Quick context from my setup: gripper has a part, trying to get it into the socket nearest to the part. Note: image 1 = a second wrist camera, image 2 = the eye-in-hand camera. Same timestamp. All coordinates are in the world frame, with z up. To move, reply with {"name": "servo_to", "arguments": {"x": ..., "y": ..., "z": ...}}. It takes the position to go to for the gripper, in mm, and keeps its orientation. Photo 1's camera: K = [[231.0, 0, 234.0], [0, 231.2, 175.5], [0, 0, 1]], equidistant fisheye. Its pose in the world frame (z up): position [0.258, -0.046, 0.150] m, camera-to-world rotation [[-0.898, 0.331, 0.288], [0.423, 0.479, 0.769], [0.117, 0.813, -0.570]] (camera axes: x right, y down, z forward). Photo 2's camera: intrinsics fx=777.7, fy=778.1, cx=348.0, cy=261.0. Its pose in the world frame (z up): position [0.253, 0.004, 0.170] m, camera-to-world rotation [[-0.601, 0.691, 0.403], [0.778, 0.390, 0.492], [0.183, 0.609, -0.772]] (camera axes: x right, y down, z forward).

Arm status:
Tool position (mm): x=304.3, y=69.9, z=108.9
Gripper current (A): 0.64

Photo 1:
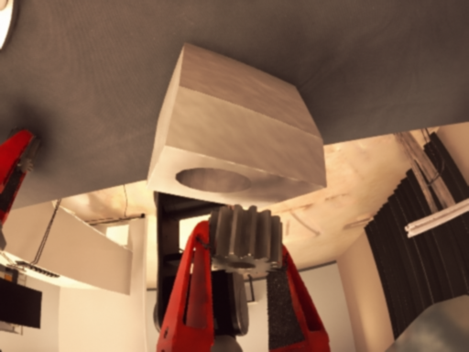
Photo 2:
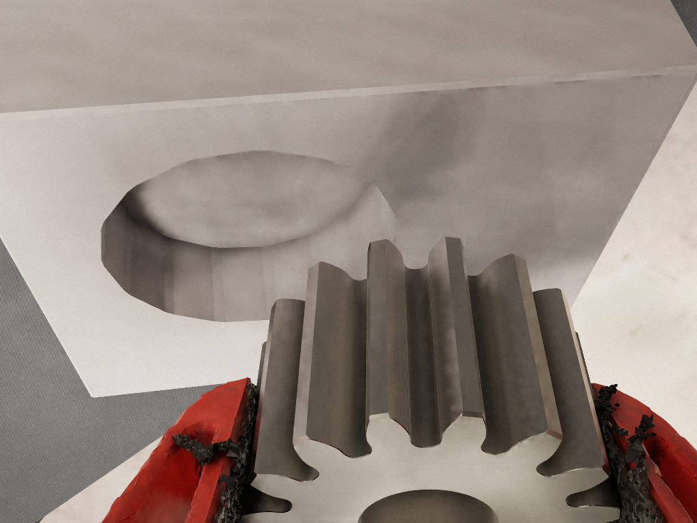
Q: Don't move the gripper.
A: {"name": "servo_to", "arguments": {"x": 304.3, "y": 69.9, "z": 108.9}}
